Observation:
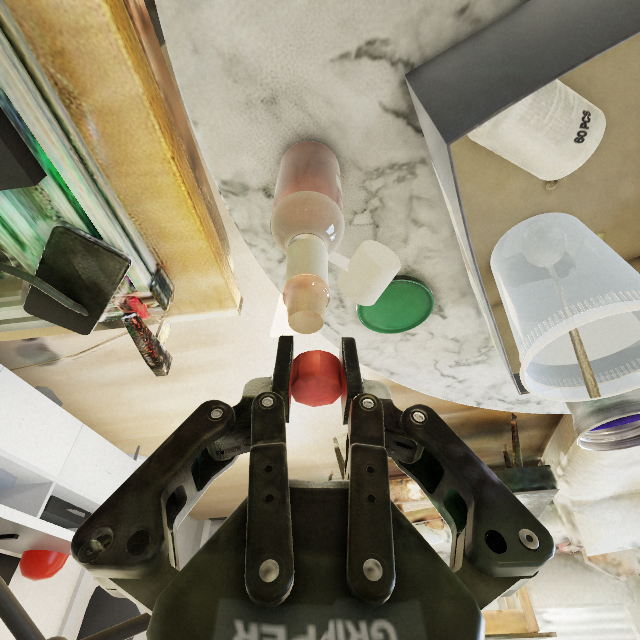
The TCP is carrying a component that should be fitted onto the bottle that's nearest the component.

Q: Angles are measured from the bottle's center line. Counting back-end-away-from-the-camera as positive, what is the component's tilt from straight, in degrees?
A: -4 degrees
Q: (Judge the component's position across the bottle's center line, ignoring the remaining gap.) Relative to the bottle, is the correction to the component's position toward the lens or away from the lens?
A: Toward the lens
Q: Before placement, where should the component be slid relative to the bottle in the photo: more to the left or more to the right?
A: It should be slid more to the left.
